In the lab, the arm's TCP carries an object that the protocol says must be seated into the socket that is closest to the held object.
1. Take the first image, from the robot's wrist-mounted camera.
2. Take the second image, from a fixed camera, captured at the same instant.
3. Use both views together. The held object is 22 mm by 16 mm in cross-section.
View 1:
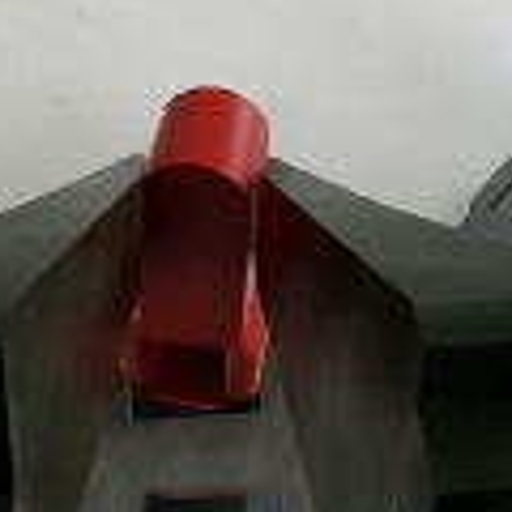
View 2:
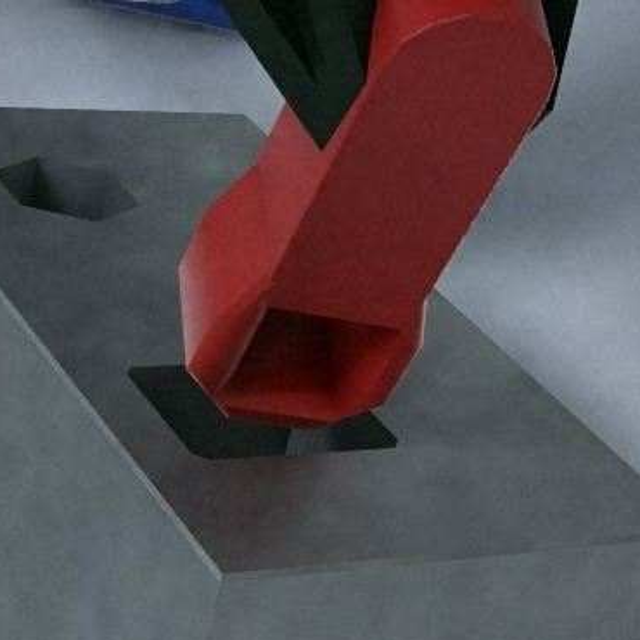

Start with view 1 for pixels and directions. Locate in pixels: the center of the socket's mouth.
(196, 363)
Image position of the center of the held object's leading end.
(195, 371)
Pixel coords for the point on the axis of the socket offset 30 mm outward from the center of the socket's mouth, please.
(197, 322)
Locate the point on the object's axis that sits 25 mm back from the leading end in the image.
(200, 281)
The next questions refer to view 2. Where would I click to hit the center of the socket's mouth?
(262, 407)
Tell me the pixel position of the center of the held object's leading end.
(262, 372)
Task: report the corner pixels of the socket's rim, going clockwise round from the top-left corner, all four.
(120, 367), (320, 359), (405, 447), (197, 460)
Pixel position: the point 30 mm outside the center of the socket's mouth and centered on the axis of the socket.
(329, 147)
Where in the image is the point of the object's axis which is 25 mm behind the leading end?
(348, 215)
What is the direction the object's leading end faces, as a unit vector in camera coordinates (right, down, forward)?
[-0.34, 0.61, 0.71]
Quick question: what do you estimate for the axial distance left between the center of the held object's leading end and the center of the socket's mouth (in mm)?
3.1
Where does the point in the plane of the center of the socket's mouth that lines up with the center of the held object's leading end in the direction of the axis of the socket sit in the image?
(256, 397)
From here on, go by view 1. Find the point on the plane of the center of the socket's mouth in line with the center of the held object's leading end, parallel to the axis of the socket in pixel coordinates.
(195, 375)
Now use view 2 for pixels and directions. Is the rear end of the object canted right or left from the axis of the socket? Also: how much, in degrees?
10 deg right
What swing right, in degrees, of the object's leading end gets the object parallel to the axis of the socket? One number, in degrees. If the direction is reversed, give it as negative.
10
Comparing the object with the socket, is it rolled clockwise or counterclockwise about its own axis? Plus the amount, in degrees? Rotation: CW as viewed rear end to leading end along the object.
16 deg clockwise
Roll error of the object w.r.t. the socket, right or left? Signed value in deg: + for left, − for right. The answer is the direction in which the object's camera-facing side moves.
16
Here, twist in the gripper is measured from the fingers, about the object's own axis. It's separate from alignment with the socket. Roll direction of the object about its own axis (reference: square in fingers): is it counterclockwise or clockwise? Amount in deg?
11 deg clockwise
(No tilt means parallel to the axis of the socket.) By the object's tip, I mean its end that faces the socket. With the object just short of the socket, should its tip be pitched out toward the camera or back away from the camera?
Out toward the camera
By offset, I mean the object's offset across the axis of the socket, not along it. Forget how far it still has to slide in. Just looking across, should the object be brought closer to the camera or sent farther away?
closer
